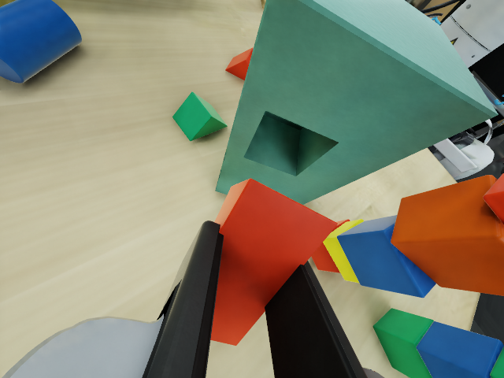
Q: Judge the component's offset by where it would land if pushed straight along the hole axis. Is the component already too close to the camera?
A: Yes
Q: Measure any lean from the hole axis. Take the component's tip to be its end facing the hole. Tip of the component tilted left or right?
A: Right
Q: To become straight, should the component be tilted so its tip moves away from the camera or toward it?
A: It should be tilted so its tip moves away from the camera.
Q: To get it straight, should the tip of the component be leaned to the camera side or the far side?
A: Lean it 13° to the far side.
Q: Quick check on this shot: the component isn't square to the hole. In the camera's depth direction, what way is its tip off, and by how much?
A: Toward the camera, 13°
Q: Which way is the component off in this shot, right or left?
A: It's off to the left.
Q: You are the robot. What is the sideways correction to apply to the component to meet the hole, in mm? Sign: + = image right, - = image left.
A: +0.7 mm
